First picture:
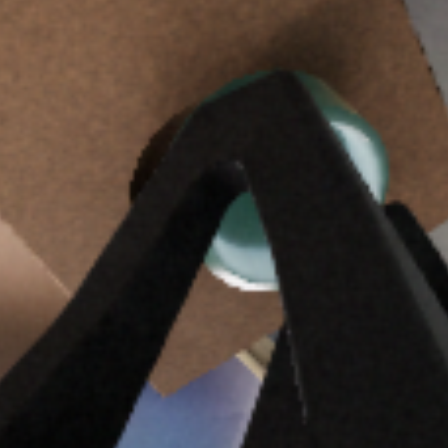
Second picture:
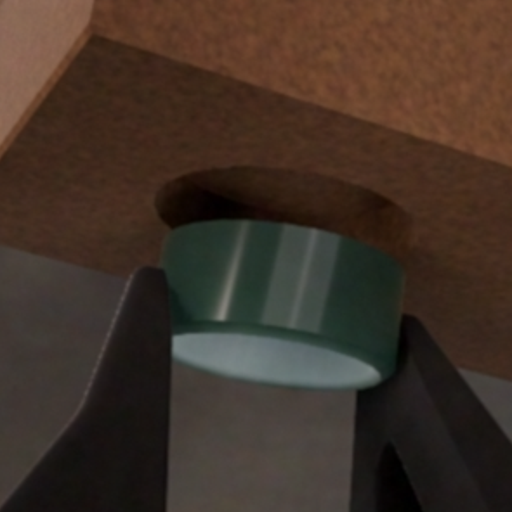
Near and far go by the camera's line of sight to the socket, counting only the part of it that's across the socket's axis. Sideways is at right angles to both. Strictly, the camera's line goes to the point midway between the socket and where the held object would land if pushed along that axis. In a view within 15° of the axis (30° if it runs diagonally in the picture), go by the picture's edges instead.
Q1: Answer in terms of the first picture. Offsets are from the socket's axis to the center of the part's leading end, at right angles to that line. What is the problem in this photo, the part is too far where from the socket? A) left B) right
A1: B
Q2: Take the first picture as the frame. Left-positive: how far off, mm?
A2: -4.7 mm
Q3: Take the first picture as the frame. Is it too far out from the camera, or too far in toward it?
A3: Too far in toward the camera, 2.2 mm.
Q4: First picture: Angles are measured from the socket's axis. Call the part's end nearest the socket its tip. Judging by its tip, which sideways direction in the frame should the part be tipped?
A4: Right
